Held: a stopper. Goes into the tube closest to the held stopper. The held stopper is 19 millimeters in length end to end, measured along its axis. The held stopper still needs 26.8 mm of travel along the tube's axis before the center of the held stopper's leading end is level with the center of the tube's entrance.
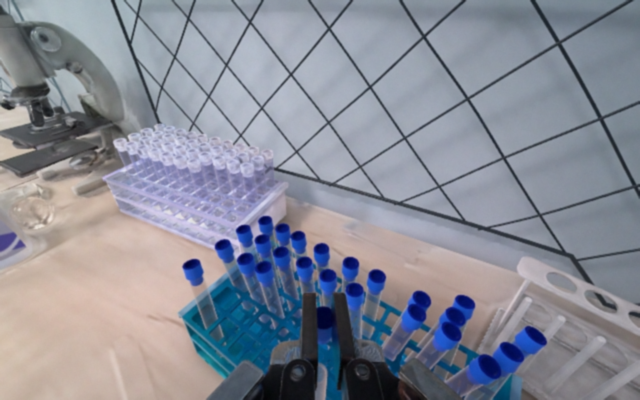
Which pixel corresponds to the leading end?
[322, 336]
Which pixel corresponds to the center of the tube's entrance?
[317, 372]
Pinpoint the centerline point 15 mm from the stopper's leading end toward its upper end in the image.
[323, 321]
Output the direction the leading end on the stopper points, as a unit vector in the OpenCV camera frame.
[-0.03, 0.81, 0.58]
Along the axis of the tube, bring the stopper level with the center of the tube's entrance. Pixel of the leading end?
[320, 359]
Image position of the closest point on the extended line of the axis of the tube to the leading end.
[318, 350]
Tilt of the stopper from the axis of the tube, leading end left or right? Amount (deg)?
0 degrees
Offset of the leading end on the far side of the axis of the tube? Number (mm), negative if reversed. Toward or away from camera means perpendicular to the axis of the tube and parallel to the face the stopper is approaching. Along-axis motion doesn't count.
7.7
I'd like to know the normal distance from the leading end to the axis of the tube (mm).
7.9 mm
